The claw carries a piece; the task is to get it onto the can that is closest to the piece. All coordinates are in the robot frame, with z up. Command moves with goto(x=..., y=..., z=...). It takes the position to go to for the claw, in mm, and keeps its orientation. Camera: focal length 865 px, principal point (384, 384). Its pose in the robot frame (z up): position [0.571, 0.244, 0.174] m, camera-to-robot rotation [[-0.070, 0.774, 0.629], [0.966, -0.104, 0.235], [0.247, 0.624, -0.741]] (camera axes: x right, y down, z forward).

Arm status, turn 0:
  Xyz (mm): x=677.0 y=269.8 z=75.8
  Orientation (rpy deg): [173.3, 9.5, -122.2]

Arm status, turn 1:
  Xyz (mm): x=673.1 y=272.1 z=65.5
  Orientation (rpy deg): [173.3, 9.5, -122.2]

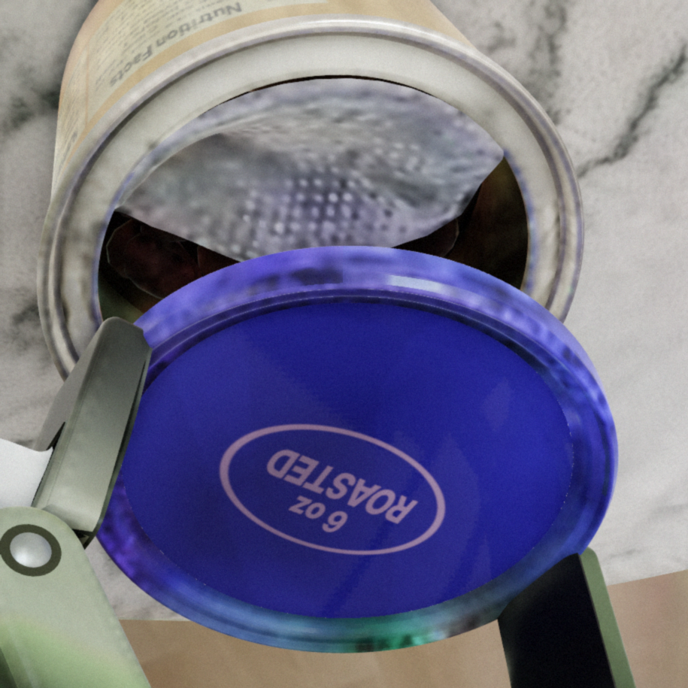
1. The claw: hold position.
goto(x=673.1, y=272.1, z=65.5)
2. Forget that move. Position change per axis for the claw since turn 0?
x=-3.9 y=2.3 z=-10.3
